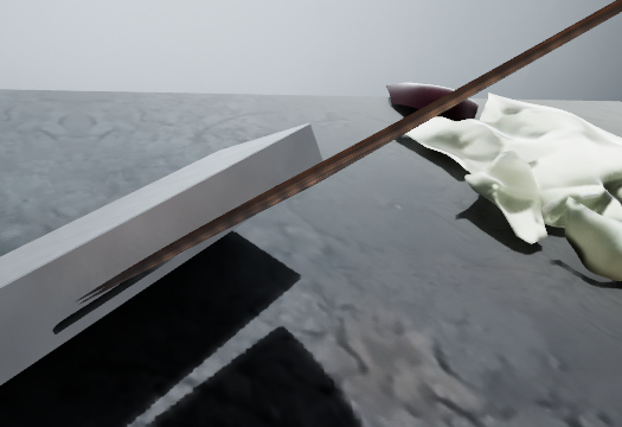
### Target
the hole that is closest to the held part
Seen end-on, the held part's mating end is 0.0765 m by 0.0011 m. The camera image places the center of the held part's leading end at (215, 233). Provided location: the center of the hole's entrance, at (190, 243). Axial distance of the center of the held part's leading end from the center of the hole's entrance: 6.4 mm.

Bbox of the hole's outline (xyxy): [52, 188, 281, 329]
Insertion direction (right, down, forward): [-0.72, 0.13, 0.68]
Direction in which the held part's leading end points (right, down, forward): [-0.58, 0.33, 0.74]
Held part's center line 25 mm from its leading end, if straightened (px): (301, 220)
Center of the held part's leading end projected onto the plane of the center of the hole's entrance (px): (197, 236)
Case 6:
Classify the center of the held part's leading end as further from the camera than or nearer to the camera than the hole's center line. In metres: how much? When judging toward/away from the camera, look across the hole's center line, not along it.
0.002 m further
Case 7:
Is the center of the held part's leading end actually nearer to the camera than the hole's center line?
No
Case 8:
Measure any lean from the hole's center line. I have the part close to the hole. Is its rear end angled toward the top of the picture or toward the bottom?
Top
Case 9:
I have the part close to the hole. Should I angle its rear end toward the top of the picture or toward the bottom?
Bottom
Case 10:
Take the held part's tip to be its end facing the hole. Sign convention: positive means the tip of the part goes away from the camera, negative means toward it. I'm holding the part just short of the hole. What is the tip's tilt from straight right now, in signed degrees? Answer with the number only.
7
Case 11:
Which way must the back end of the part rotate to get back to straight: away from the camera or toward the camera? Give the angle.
Away from the camera, 7°
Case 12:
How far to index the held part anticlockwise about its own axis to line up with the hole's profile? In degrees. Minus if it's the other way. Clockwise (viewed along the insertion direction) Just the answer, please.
5
